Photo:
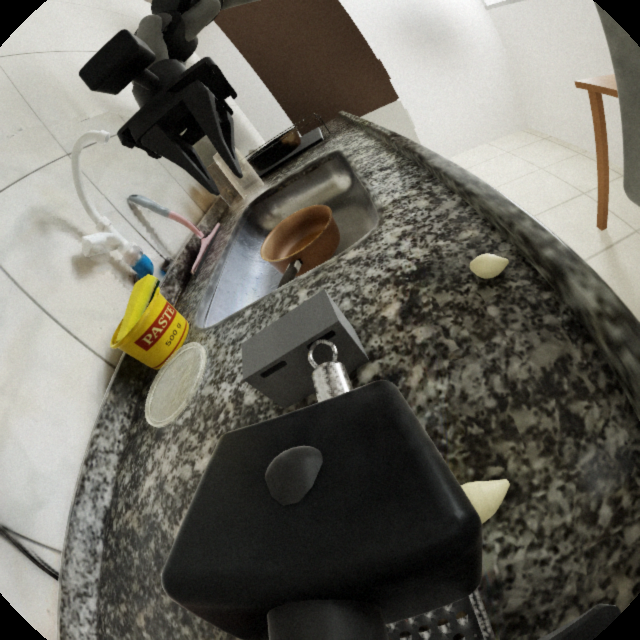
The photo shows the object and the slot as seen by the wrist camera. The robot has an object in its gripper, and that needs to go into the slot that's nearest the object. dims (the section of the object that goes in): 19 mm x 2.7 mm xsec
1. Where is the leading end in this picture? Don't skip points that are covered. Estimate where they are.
[318, 340]

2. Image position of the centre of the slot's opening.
[321, 340]

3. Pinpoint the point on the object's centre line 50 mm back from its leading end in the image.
[338, 405]

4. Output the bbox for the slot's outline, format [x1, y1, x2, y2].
[306, 330, 335, 350]

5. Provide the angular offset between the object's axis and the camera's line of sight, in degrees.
48.6°

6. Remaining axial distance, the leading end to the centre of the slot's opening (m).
0.0015 m

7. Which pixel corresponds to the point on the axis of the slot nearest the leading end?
[321, 341]

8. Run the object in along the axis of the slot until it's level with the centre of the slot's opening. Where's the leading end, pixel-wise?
[317, 338]

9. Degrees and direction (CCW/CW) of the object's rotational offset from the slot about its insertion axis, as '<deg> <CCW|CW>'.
12.8 CW

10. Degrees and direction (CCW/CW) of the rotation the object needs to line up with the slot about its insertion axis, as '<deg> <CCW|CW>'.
12.8 CCW

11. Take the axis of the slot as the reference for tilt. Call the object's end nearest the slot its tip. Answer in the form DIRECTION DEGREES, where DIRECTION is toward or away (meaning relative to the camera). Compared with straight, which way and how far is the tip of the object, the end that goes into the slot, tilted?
toward 5.5

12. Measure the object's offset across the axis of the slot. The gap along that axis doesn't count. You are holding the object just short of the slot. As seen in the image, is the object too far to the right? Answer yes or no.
No

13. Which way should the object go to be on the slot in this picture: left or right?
right

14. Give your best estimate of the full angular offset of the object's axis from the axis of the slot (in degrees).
5.6°
